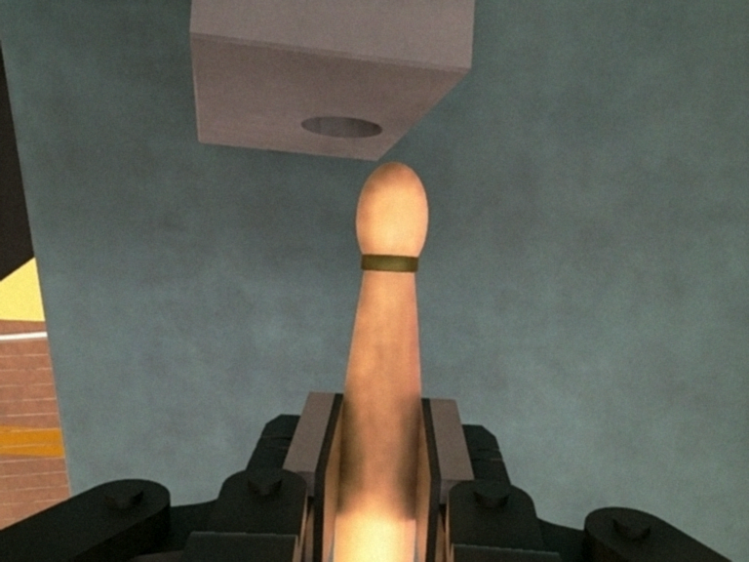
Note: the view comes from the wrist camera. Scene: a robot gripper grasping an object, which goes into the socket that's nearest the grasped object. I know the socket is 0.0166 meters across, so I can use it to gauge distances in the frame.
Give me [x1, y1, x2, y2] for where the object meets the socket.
[110, 10, 570, 470]
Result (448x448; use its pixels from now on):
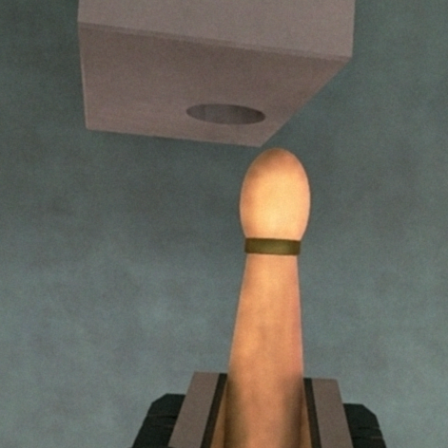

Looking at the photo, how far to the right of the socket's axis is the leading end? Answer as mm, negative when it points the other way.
+11

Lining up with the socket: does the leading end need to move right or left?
left

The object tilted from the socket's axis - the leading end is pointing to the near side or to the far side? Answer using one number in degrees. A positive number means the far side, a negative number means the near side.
-4

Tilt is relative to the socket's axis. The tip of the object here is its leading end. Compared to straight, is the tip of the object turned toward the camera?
Yes

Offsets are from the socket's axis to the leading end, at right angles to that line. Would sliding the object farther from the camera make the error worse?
No
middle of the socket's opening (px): x=225, y=114
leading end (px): x=277, y=148
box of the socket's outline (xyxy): [186, 103, 266, 124]
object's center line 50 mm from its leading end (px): x=263, y=401
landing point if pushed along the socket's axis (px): x=280, y=108
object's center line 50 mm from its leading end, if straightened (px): x=262, y=403
